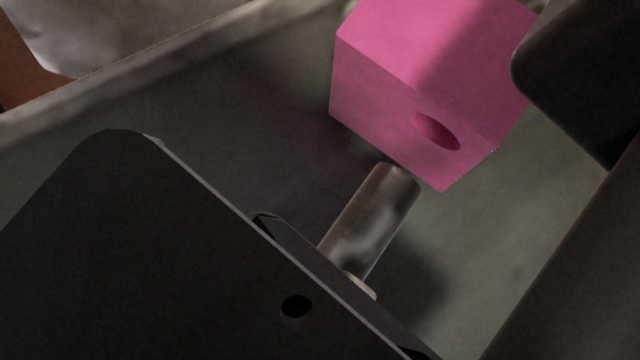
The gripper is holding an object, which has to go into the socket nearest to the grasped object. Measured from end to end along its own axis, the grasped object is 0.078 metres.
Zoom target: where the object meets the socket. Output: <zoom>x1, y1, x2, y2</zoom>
<zoom>300, 80, 570, 350</zoom>
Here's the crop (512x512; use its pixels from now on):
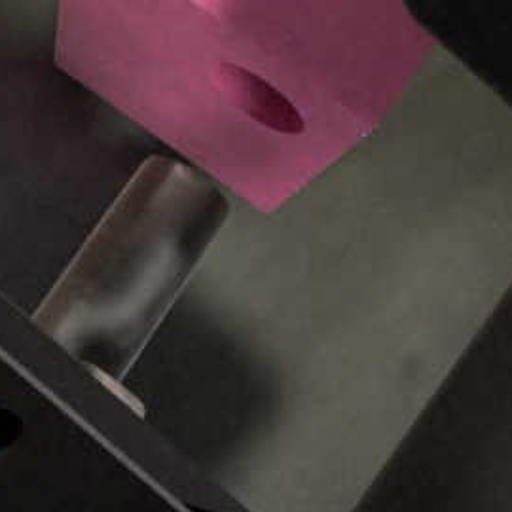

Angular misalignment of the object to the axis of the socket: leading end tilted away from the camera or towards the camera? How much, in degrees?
away, 9.9°

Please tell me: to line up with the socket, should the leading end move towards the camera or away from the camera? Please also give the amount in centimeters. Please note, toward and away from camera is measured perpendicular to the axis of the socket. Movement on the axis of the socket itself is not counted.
0.0 cm

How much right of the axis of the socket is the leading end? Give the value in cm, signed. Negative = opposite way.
0.0

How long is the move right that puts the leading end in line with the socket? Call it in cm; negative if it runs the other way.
0.0
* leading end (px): [187, 187]
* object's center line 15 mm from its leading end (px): [134, 262]
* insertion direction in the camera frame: [0.59, -0.79, 0.15]
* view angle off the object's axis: 67.2°
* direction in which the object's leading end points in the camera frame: [0.57, -0.76, 0.32]
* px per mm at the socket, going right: 6.4
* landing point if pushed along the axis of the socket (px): [253, 95]
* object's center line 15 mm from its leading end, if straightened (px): [131, 265]
